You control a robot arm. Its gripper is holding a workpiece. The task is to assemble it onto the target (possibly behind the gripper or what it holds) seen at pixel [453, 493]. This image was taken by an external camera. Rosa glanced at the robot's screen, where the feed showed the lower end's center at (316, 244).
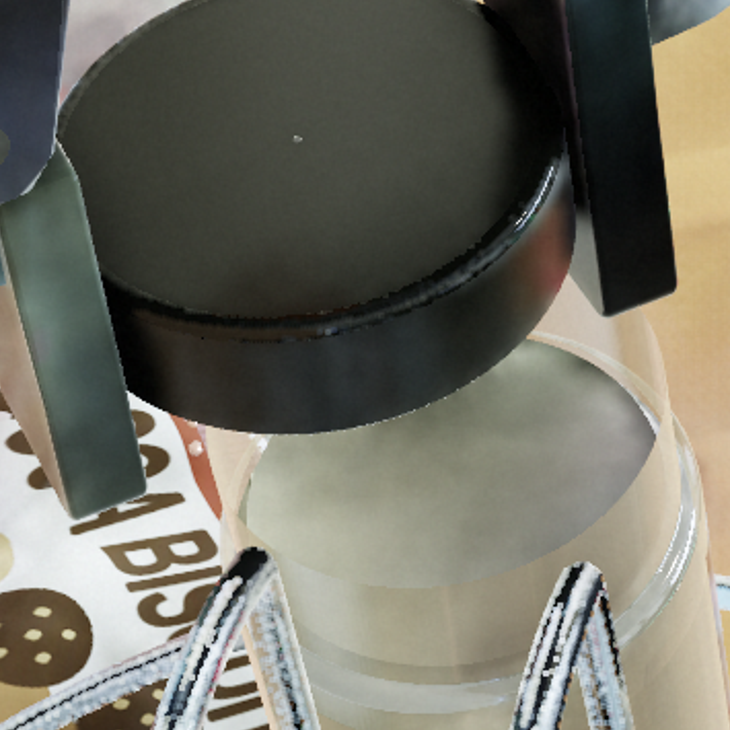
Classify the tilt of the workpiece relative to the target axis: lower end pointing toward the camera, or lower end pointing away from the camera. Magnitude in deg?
Toward, 2.5 degrees
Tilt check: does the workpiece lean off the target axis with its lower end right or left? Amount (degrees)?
Left, 1.7 degrees
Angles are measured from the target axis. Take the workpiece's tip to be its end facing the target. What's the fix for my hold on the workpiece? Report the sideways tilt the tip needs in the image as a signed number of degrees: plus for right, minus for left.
1.7°
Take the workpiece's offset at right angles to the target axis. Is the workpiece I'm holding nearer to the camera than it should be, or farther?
It's farther than it should be.
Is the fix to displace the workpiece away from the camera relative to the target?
No
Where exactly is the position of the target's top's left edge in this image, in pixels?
(247, 539)
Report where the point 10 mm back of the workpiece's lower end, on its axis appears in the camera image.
(300, 161)
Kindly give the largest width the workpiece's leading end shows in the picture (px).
520 px
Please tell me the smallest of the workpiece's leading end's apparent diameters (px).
363 px
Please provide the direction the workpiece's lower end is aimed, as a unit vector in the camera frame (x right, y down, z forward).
[0.17, 0.66, 0.73]
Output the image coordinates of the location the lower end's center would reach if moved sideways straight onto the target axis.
(418, 330)
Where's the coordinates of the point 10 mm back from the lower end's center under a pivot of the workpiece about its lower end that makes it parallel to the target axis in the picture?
(297, 165)
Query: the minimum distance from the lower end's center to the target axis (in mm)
14.1 mm
